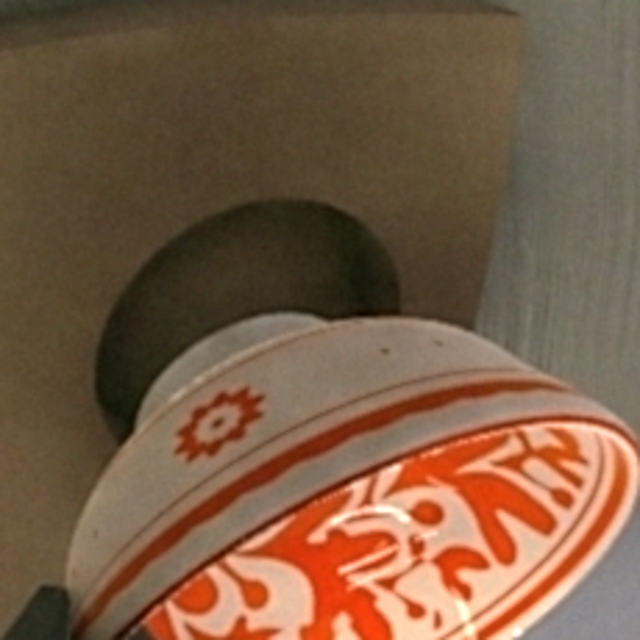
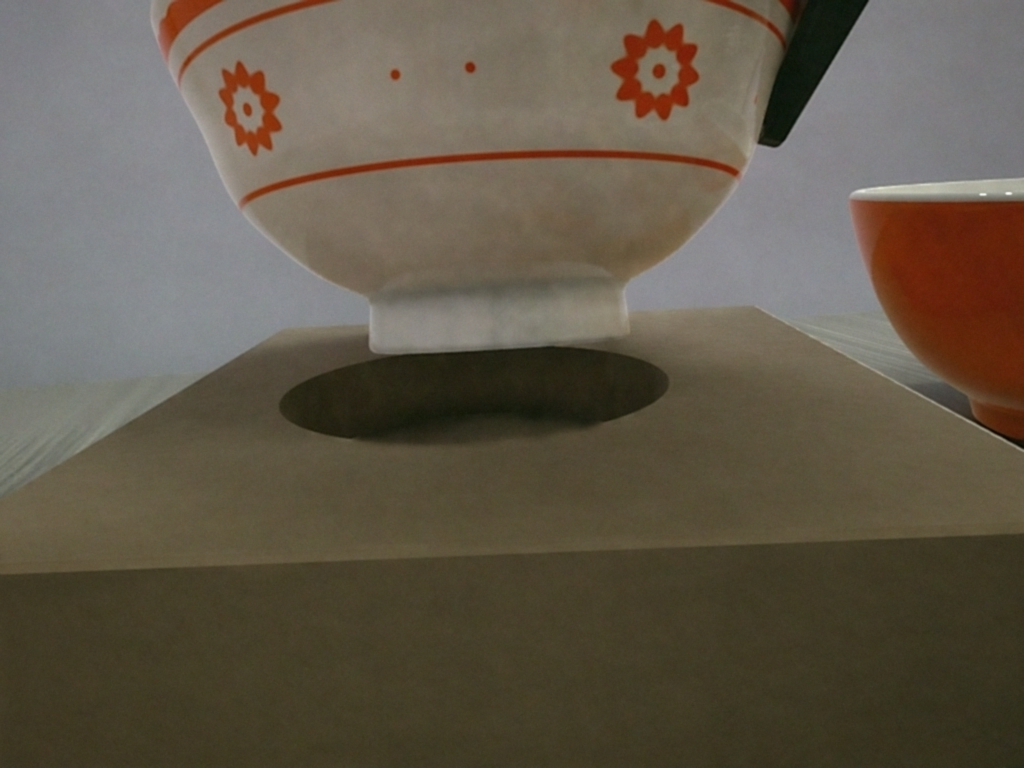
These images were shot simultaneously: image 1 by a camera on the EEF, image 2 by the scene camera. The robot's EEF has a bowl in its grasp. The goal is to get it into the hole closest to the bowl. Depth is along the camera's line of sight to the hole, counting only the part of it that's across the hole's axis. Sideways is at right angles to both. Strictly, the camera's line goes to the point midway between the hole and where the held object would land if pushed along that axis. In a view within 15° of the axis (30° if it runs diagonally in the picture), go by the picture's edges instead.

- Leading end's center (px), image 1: [246, 402]
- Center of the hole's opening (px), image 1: [257, 353]
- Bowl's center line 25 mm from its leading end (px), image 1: [296, 492]
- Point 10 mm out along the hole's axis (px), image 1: [277, 379]
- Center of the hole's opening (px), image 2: [475, 383]
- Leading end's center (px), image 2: [500, 345]
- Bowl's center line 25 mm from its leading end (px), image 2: [492, 216]
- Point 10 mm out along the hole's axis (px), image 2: [472, 331]
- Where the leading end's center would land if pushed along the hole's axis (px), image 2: [501, 372]
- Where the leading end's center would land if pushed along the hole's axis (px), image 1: [236, 387]
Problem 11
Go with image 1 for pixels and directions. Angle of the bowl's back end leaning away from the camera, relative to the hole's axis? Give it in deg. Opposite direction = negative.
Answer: +9
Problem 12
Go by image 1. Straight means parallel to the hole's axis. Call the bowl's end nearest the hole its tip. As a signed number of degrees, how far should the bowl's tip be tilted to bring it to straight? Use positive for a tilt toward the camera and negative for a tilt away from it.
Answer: -9°
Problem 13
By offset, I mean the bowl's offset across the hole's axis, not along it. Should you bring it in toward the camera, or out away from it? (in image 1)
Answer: In toward the camera
